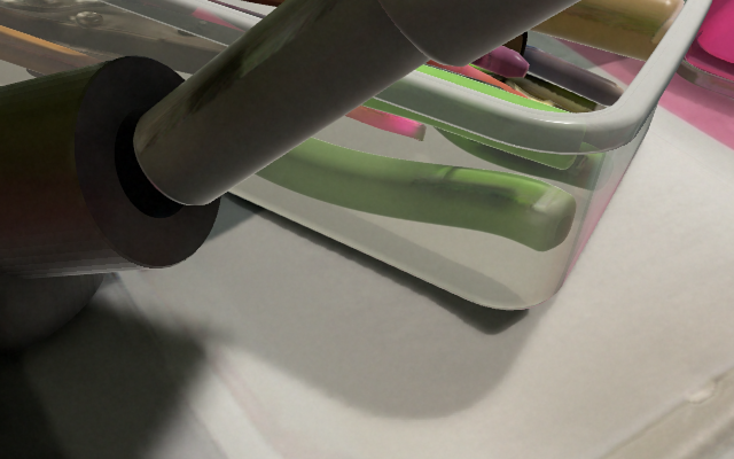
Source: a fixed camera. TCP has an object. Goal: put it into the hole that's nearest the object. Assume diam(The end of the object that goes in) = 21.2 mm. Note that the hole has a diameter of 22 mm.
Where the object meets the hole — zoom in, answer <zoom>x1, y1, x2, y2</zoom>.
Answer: <zoom>0, 0, 450, 450</zoom>
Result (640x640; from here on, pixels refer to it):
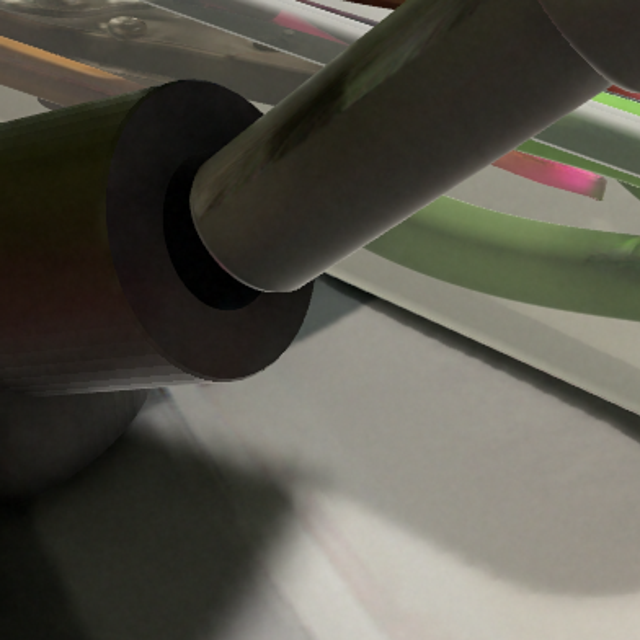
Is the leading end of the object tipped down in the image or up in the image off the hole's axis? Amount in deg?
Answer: down, 22°
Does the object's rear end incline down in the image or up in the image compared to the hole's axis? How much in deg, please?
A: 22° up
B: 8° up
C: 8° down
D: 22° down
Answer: A
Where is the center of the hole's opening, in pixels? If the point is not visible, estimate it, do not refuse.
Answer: (222, 230)
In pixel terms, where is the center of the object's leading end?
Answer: (248, 228)
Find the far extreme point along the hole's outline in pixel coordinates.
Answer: (274, 222)
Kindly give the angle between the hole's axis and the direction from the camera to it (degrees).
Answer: 48°
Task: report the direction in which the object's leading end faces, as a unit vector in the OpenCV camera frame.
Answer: [-0.76, 0.43, 0.48]
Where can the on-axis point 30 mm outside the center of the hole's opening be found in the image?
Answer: (403, 202)
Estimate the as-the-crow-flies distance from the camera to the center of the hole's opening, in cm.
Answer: 16.9 cm
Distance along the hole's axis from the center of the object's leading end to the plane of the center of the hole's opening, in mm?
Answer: 4.5 mm
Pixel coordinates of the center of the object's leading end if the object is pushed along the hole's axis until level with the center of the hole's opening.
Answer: (223, 232)
